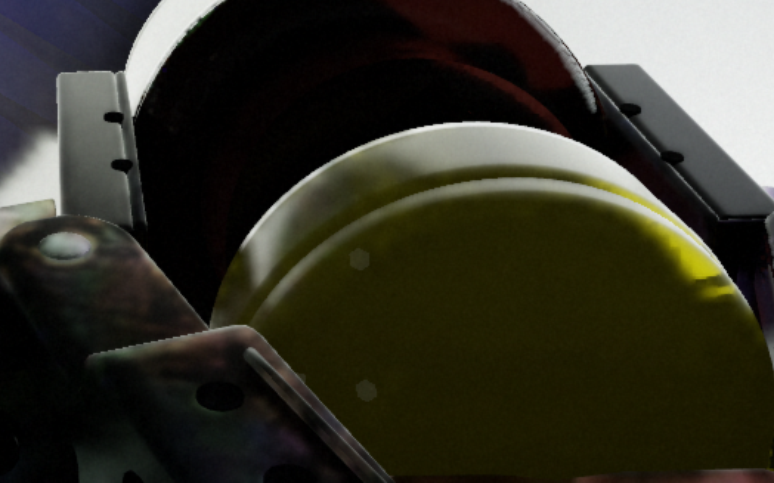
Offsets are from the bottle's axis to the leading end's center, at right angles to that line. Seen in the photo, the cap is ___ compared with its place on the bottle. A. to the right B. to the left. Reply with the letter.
A

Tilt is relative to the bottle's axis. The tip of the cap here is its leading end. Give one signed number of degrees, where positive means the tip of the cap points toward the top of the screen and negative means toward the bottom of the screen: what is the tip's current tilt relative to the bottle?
15.8

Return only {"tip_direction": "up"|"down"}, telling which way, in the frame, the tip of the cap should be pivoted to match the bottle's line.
{"tip_direction": "down"}

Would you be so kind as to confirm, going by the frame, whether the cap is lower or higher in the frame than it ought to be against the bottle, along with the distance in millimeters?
Lower, 6.6 mm

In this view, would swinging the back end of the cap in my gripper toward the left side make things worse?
No

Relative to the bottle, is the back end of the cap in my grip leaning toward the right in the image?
Yes
